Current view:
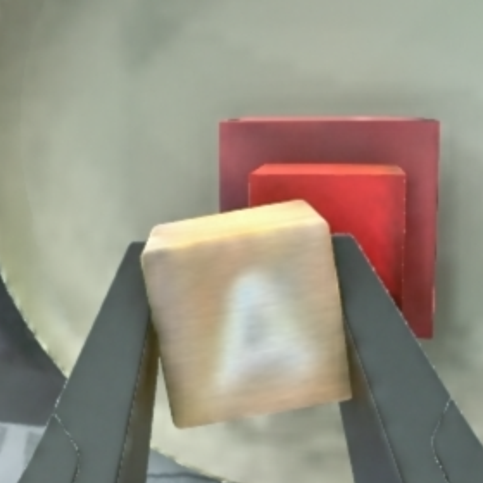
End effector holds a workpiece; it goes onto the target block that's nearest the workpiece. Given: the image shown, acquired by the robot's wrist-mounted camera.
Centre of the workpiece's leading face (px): (241, 286)
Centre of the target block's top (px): (325, 251)
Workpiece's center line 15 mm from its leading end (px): (245, 306)

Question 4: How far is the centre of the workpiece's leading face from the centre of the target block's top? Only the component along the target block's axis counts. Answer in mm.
Hard to tell when looking along the axis: about 0 to 12 mm. A side view would settle it.
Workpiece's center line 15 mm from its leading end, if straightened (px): (230, 306)
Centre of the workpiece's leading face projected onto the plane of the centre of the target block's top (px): (246, 278)

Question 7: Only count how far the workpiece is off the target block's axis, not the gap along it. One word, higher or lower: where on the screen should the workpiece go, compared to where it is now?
higher

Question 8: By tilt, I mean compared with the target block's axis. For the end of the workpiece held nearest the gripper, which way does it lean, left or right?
right

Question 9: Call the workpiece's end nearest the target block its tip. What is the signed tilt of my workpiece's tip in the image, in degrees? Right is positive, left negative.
-10°

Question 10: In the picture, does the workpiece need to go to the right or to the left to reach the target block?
It needs to go to the right.

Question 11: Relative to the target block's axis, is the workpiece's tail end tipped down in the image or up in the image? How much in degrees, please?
0°

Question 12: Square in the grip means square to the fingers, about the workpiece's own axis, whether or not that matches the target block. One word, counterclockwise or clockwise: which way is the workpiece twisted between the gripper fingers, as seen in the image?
counterclockwise

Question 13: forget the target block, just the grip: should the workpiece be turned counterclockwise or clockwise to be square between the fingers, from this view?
clockwise

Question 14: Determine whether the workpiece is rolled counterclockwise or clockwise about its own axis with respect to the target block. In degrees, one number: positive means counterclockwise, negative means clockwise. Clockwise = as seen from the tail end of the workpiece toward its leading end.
9

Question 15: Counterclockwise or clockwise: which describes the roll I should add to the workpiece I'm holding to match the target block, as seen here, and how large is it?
Clockwise, 9°.
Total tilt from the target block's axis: 10°
